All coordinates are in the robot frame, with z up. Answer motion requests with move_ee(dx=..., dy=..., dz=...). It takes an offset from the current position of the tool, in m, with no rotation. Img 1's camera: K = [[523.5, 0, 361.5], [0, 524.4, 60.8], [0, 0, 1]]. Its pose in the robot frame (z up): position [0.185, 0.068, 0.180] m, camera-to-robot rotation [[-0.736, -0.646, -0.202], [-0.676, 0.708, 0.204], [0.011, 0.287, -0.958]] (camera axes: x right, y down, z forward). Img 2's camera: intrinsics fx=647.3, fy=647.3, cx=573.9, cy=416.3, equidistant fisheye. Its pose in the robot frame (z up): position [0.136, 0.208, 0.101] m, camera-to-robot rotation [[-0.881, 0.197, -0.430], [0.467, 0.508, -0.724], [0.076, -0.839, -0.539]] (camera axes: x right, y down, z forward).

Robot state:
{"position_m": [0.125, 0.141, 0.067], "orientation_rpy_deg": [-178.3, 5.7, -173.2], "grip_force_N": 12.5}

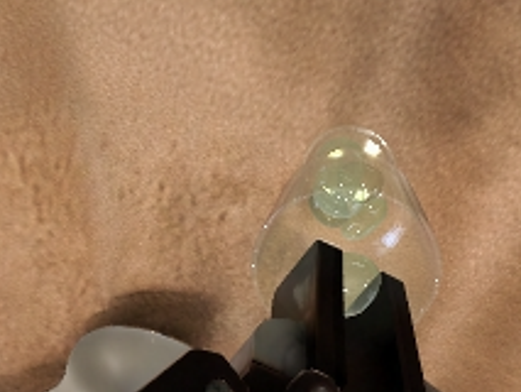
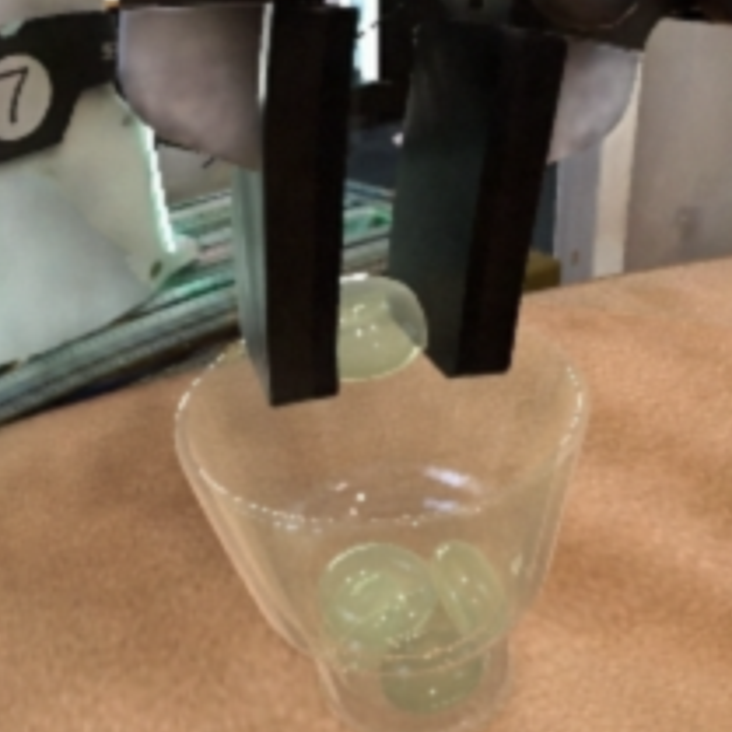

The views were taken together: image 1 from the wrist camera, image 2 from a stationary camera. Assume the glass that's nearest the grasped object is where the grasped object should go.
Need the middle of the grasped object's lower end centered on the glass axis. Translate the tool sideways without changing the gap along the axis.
move_ee(dx=-0.002, dy=0.001, dz=0.000)

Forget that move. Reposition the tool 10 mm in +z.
move_ee(dx=0.000, dy=0.000, dz=0.010)
